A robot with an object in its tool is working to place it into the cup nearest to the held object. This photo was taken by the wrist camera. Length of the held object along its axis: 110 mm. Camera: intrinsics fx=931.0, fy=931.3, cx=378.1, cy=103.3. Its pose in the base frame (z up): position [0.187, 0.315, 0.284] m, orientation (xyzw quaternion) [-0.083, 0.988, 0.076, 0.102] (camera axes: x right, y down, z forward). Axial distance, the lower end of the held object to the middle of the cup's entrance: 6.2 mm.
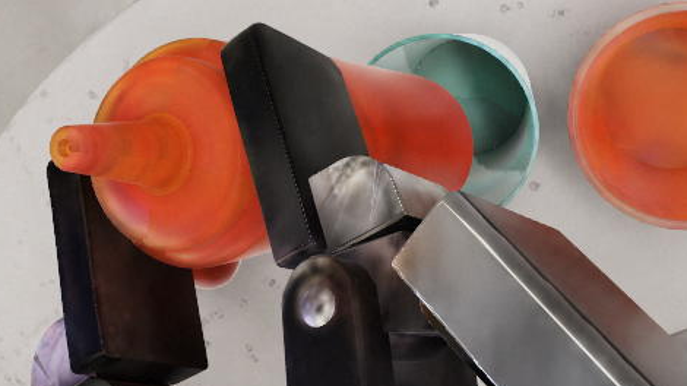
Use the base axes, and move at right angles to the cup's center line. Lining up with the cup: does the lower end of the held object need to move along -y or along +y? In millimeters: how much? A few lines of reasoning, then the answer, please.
Move right ≈ 6.6 mm, along [-0.99, -0.15, 0.00]
Move down in the image ≈ -2.3 mm, along [-0.15, 0.99, 0.00]
y: 6.6 × -0.15 + -2.3 × 0.99 = -3.3 mm
=> 3.3 mm -y
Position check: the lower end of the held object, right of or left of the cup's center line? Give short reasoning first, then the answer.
Leading end at (404, 146), cup at (437, 133)
Gap along the axis ≈ 6.2 mm
Pushed straight in, it lands at (409, 142)
Its miss has a component of 27.3 px left
Scale that way ≈ 4.11 px/mm
Offset = 27.3 / 4.11 = 6.6 mm
=> left
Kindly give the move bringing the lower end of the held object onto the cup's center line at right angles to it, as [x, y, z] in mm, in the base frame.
[-6.2, -3.3, 0.0]
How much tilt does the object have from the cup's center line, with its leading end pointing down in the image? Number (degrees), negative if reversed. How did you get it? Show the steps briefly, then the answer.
Leading end at (404, 146)
50 mm back along its center line: (313, 164)
If it were straight, that would be at (354, 195)
The difference has a component of 27.6 px up in the image
At about 5.33 px/mm, that's 27.6 / 5.33 = 5.2 mm
Its tail end leans asin(5.2 / 50) = 6° that way, so its leading end points down in the image
=> 6
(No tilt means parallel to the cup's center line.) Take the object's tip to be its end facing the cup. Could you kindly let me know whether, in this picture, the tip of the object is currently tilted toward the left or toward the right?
The tip is tilted toward the right.
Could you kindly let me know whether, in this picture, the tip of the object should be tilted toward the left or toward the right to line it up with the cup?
The tip should be tilted toward the left.
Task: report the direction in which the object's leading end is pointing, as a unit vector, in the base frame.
[-0.17, 0.08, -0.98]
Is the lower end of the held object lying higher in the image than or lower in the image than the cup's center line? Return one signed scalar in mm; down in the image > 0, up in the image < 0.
2.3
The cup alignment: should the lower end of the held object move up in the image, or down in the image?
up
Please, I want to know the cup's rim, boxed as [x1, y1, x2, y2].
[344, 38, 533, 225]
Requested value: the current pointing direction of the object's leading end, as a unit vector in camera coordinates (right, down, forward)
[0.36, -0.02, 0.93]
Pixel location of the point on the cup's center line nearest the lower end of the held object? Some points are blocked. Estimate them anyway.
(433, 137)
